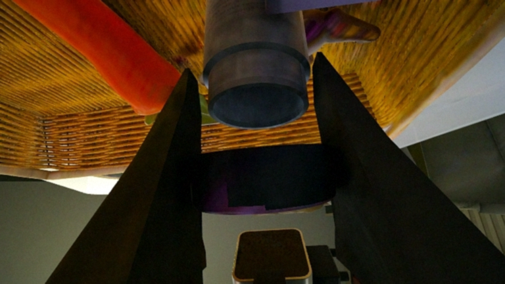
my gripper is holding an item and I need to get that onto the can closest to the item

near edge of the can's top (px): (256, 82)

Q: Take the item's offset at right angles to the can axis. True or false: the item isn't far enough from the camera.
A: True

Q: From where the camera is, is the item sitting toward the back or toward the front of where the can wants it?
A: front

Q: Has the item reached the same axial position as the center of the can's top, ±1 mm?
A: no
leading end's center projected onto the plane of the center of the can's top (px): (257, 106)

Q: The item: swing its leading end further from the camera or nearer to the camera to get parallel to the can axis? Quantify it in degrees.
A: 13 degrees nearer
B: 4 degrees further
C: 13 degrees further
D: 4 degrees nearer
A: C
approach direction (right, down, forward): [-0.04, -0.95, 0.32]
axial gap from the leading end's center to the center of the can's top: 18.2 mm
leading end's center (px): (259, 151)

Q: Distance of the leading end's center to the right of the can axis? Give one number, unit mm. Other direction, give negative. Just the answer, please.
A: -0.3
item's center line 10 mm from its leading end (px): (261, 179)
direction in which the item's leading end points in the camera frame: [-0.08, -0.99, 0.10]
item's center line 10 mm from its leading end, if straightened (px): (260, 179)

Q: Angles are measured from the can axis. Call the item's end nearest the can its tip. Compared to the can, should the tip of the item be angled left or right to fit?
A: Right.

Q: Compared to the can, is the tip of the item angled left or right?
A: Left.
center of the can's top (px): (258, 110)
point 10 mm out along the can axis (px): (259, 134)
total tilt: 13 degrees
